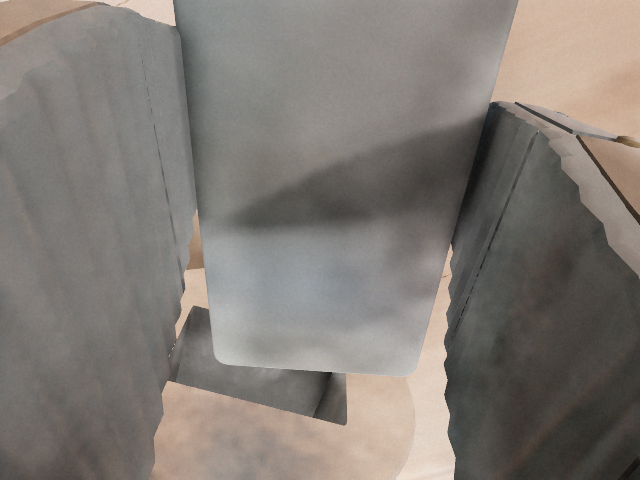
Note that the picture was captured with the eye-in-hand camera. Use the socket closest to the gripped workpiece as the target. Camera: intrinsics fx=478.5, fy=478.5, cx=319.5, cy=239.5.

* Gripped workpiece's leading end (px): x=317, y=326
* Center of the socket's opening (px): x=263, y=360
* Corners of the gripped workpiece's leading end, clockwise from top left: x=239, y=282, x=399, y=293, x=411, y=380, x=217, y=367
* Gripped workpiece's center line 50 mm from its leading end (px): x=329, y=176
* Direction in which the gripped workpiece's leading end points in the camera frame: [-0.06, 0.80, 0.60]
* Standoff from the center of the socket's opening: 20.7 mm
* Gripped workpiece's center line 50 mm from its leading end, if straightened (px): x=379, y=172
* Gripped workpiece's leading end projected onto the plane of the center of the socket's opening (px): x=296, y=377

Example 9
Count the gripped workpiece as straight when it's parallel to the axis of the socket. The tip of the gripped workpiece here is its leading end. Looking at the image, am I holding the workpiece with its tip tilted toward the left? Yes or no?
No

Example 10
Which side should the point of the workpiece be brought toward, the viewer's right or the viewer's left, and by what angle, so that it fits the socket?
The viewer's left, 13°

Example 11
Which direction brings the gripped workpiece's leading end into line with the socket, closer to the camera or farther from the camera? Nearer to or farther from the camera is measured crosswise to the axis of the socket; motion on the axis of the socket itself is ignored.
Farther

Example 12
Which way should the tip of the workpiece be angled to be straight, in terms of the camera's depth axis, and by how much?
Toward the camera, 12°

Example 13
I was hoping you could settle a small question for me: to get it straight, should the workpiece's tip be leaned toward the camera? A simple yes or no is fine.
Yes

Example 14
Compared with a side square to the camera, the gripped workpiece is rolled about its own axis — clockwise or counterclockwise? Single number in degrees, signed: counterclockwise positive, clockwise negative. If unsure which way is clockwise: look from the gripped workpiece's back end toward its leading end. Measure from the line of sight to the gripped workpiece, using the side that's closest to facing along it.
1
